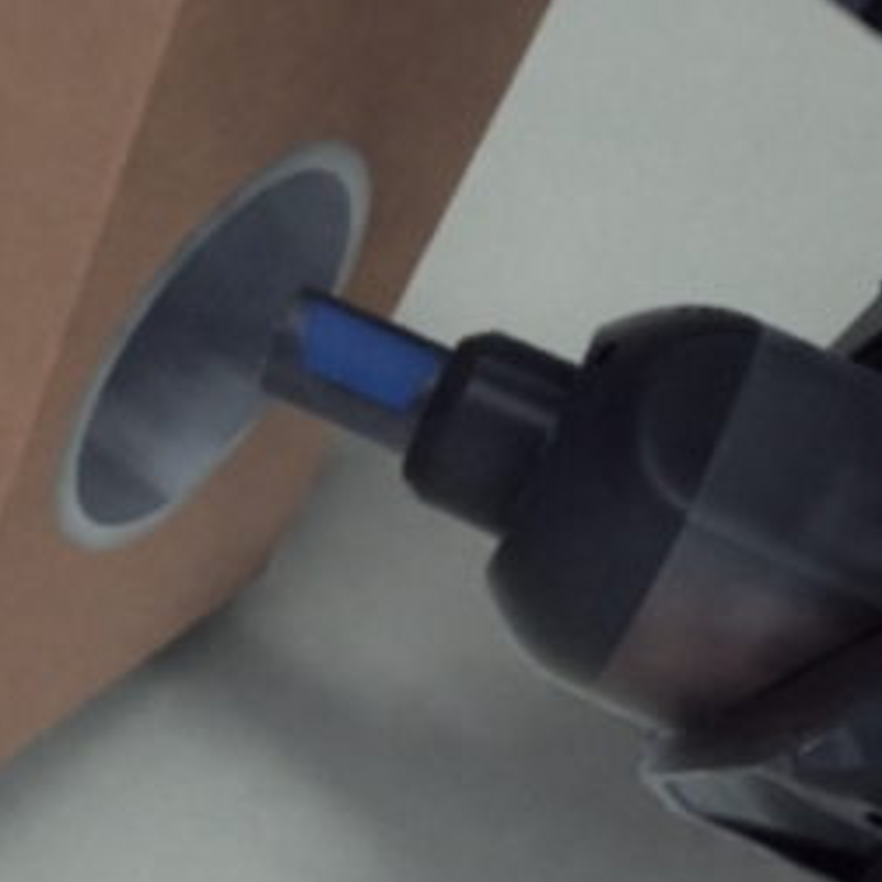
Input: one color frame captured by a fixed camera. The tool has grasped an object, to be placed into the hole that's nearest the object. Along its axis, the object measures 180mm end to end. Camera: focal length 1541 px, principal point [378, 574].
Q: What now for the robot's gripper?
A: Swing the object's tail end 12° toward the bottom of the picture and 8° toward the viewer, pivoting on its leading end. Move the object 0.4 cm toward the bottom of the picture and 0.2 cm toward the viewer. Then push it straight in.
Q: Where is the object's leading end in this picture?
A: [282, 338]
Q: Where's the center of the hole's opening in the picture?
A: [220, 355]
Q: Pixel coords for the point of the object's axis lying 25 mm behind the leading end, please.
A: [544, 456]
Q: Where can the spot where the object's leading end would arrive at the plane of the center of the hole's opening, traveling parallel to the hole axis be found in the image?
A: [256, 318]
